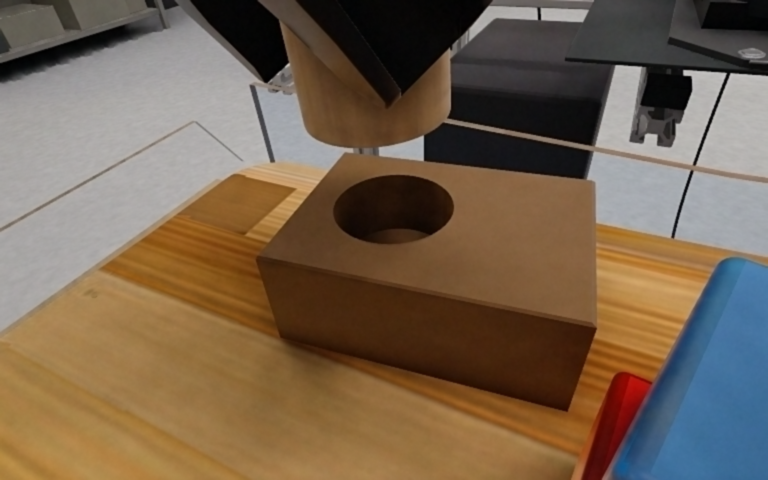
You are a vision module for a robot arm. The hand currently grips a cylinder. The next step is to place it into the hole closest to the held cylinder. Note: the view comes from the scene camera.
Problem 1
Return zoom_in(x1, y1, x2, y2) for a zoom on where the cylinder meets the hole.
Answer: zoom_in(200, 50, 500, 350)
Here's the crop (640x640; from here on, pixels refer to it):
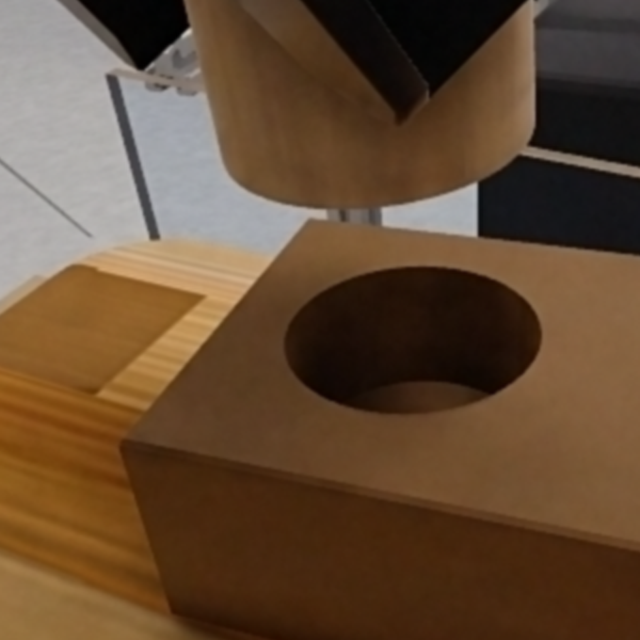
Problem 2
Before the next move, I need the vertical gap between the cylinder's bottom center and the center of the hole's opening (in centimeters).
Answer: 2.61
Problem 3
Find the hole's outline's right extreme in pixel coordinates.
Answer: [540, 323]
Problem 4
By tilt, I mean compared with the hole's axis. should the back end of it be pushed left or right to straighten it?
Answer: right
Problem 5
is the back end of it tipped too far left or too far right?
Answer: left
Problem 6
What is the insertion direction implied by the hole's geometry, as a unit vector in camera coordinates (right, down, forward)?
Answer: [0.06, 0.78, 0.62]
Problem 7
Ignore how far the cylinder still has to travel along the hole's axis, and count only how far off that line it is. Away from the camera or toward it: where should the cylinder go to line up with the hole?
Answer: Away from it
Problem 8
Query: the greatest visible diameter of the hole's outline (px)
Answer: 258
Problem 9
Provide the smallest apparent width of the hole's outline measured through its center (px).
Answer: 146
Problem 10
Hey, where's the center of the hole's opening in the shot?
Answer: [412, 332]
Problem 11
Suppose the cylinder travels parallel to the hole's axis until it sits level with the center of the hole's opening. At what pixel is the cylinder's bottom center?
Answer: [395, 368]
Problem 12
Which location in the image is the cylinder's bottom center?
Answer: [377, 136]
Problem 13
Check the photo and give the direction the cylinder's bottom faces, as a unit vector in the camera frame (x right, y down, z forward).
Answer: [0.11, 0.77, 0.63]
